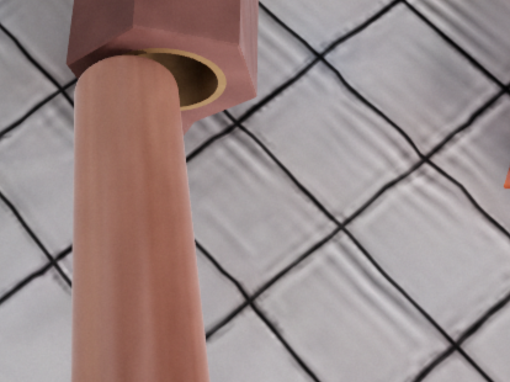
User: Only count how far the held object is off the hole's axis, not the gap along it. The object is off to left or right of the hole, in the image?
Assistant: Left

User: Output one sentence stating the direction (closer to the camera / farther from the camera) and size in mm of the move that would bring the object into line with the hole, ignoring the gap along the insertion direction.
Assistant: Move it 5.0 mm farther from the camera.

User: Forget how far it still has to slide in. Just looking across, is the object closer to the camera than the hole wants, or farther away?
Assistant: closer

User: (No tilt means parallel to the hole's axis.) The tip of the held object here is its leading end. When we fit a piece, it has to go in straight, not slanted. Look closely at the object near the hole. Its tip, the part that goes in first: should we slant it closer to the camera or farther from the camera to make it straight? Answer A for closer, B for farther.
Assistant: A

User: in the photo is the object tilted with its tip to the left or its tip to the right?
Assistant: left
